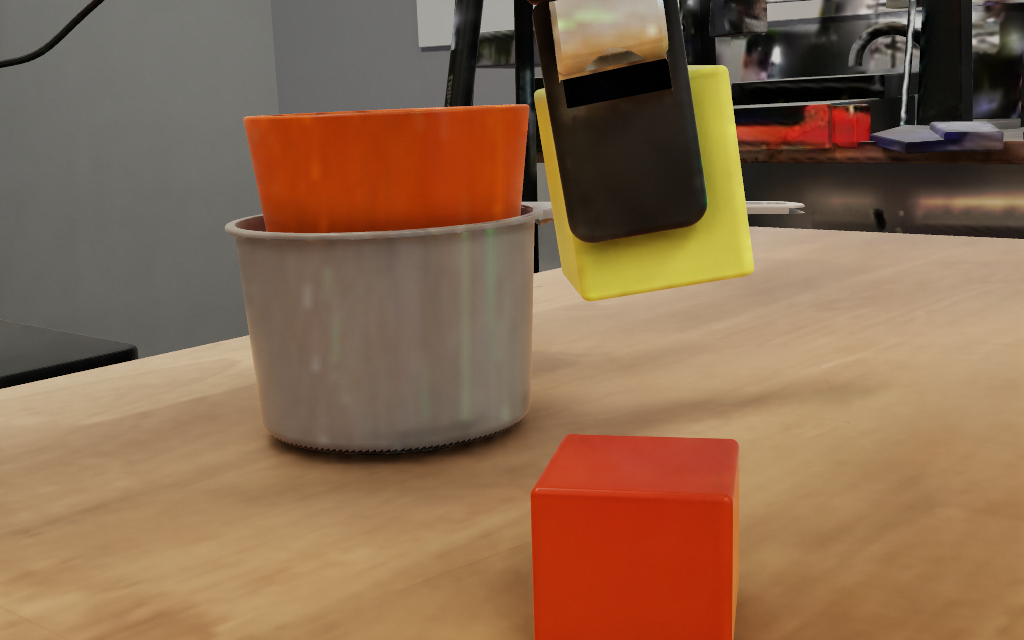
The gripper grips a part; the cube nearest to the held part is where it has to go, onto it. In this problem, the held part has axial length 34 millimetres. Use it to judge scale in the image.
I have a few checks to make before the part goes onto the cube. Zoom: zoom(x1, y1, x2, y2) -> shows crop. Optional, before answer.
zoom(520, 180, 880, 540)
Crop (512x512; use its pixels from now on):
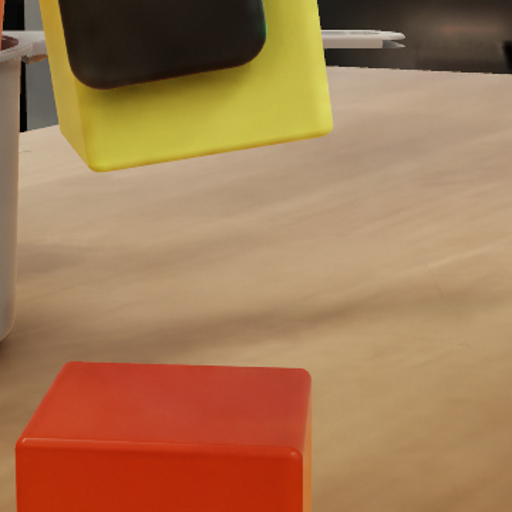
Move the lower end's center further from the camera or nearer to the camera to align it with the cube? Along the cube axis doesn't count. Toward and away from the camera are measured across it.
Nearer
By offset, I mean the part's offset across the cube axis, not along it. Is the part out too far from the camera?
Yes
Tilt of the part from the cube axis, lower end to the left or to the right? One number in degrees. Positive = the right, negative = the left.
+7
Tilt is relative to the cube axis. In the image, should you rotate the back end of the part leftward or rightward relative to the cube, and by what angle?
Rightward, 7°
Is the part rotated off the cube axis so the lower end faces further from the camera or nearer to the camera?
Further
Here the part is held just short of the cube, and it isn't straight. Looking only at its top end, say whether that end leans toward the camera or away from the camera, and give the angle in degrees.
Toward the camera, 3°
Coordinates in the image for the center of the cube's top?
[170, 399]
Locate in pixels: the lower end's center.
[189, 137]
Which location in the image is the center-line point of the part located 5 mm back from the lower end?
[183, 97]
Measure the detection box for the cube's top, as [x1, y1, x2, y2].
[12, 359, 310, 447]
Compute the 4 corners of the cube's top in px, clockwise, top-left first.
[61, 359], [310, 364], [301, 447], [12, 438]
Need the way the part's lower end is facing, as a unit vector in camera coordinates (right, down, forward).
[0.16, 0.96, 0.21]
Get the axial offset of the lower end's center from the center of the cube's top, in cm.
3.1
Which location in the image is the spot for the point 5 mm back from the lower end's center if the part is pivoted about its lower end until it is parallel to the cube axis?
[188, 97]
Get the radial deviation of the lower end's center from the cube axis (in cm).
0.8
